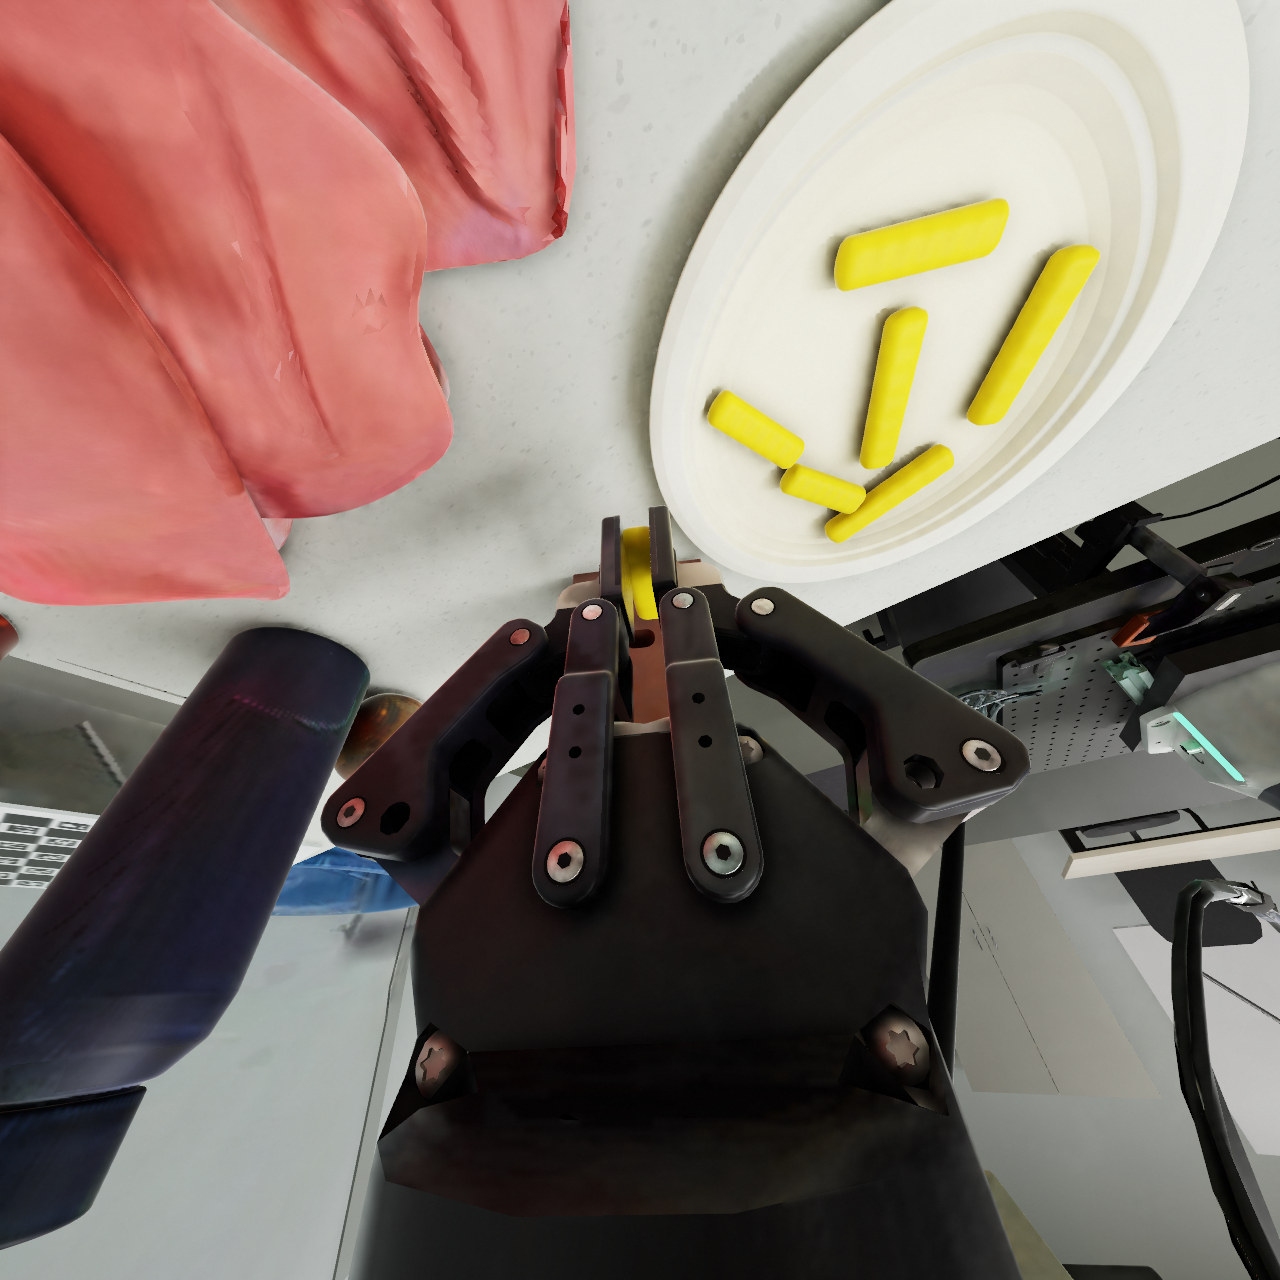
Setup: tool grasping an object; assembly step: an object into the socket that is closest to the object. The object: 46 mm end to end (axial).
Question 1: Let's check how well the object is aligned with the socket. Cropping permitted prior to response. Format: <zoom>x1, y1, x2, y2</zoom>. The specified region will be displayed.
<zoom>560, 510, 760, 710</zoom>
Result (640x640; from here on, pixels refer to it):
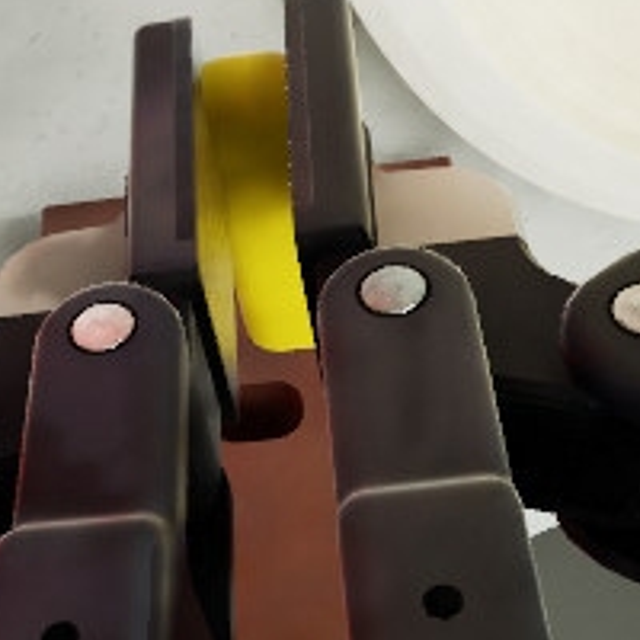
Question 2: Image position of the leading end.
(296, 327)
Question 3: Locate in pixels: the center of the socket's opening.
(256, 411)
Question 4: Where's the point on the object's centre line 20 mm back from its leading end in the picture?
(276, 232)
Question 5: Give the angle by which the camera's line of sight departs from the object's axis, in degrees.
34
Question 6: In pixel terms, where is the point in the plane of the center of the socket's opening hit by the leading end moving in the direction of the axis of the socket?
(312, 411)
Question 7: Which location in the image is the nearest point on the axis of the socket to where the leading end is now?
(236, 328)
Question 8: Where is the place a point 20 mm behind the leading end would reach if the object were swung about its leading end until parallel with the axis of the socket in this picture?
(275, 213)
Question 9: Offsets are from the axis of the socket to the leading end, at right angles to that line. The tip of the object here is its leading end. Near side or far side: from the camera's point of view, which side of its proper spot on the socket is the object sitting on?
Near side
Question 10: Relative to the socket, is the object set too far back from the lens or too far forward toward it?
Too far forward toward the lens, 2.1 mm.
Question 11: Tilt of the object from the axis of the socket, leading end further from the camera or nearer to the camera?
Further
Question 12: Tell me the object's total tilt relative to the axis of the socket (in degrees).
9
